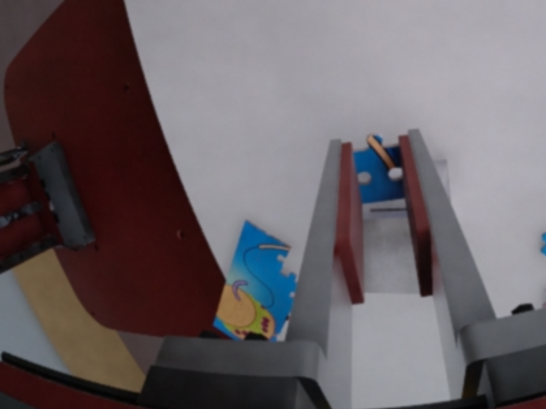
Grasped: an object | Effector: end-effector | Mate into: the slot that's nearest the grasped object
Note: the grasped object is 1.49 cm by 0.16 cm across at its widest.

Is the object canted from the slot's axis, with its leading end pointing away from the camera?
yes

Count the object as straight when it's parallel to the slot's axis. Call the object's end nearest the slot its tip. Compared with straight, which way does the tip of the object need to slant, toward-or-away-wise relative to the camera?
Toward the camera

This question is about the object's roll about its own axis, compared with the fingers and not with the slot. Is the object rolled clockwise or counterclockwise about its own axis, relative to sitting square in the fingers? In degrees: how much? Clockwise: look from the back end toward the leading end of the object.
0 deg

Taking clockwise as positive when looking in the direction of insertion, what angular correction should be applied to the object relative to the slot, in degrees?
15°

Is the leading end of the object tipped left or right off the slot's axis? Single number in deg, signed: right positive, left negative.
0

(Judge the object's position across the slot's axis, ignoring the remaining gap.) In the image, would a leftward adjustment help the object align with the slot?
No

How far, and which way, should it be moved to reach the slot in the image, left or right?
2.3 mm right

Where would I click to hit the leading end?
(383, 200)

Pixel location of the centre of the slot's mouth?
(392, 209)

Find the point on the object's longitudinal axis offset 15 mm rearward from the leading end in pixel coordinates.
(377, 162)

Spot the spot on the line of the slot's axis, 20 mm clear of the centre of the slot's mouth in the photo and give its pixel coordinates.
(383, 150)

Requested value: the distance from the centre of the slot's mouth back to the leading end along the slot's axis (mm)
3.8

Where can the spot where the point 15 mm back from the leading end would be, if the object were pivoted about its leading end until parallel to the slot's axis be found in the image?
(377, 155)

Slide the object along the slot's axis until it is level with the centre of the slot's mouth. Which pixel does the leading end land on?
(385, 210)
